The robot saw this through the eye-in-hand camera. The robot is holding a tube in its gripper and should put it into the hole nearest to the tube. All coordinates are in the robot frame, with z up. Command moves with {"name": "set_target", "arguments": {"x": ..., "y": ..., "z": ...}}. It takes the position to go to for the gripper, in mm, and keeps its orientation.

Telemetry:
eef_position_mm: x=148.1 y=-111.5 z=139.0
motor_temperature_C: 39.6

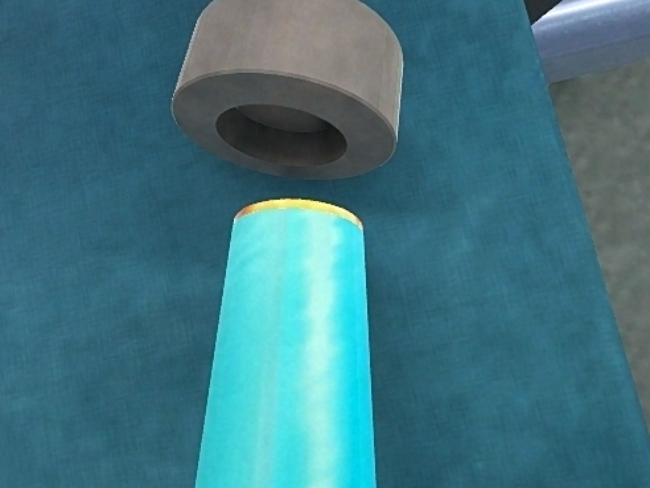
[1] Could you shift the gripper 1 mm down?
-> {"name": "set_target", "arguments": {"x": 148.1, "y": -111.5, "z": 138.0}}
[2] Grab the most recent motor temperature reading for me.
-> 39.6 C
